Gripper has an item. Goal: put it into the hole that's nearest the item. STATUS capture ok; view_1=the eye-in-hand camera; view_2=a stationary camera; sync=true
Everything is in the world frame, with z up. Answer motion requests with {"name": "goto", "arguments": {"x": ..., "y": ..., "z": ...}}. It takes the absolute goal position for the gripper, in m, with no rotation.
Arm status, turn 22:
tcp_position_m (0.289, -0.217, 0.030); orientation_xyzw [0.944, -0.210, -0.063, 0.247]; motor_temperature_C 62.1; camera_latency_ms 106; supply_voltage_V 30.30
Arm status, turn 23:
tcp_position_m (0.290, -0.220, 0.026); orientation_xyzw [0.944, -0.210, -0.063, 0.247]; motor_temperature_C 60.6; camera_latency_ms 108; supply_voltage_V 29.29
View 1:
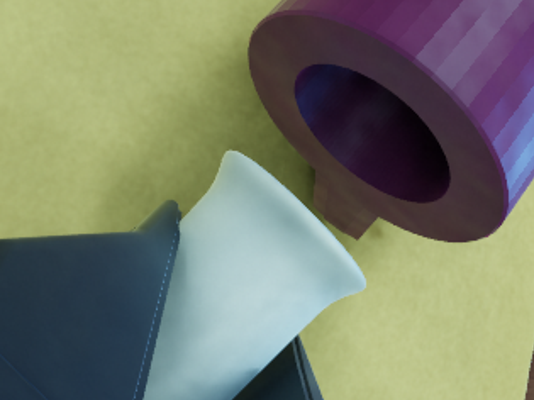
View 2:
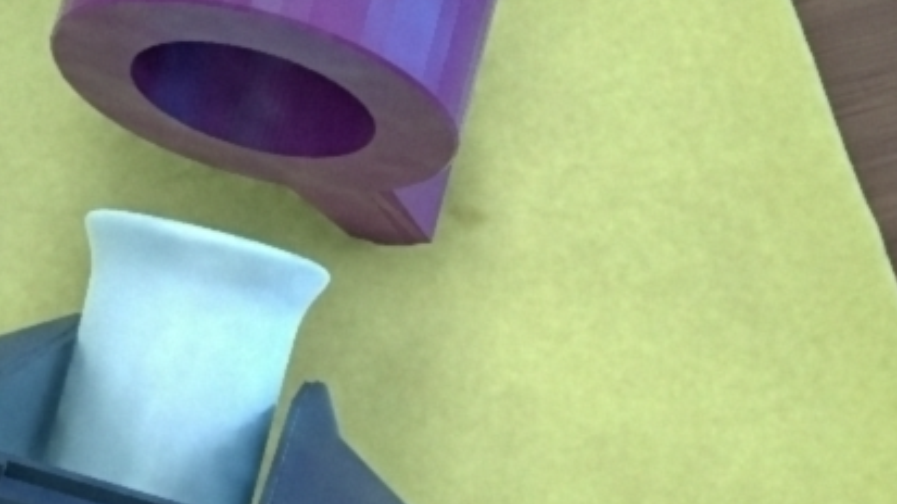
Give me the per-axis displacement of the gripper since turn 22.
(0.001, -0.003, -0.004)
